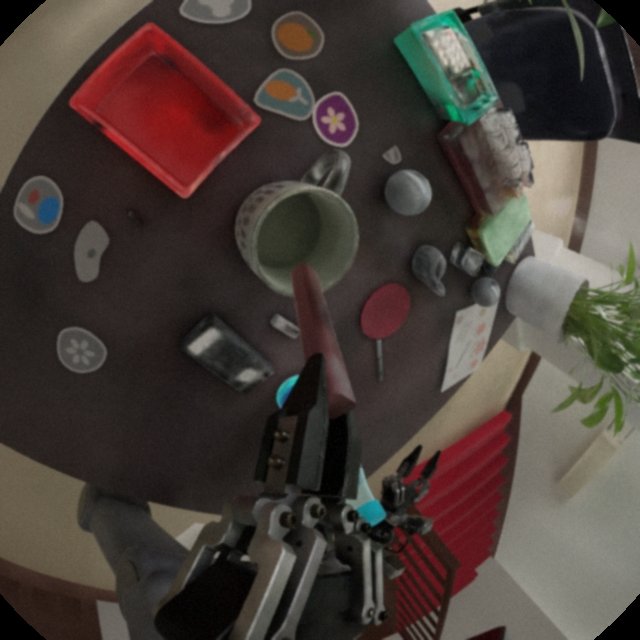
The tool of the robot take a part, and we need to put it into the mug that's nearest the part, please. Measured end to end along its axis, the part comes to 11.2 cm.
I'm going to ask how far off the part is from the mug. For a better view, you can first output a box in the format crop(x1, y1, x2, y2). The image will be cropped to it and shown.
crop(150, 130, 410, 390)
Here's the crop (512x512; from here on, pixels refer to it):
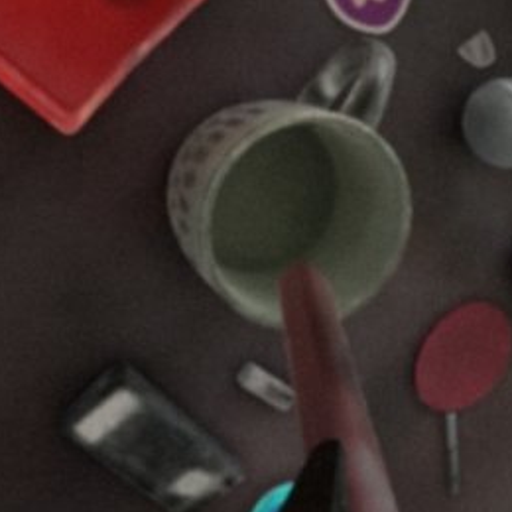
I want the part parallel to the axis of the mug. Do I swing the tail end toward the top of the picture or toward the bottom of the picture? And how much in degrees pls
Up, 8°
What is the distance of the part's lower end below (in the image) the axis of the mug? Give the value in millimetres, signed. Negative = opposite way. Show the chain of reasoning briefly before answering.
Leading end at (303, 284), mug at (312, 225)
Gap along the axis ≈ 33.9 mm
Pushed straight in, it lands at (273, 257)
Its miss has a component of 27.2 px toward the bottom of the picture
Scale that way ≈ 2.3 px/mm
Offset = 27.2 / 2.3 = 11.8 mm
Answer: 11.8
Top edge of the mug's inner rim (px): (311, 120)
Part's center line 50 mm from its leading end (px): (322, 367)
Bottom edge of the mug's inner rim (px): (314, 321)
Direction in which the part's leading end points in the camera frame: [-0.16, -0.61, 0.77]
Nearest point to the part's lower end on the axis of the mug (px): (347, 247)
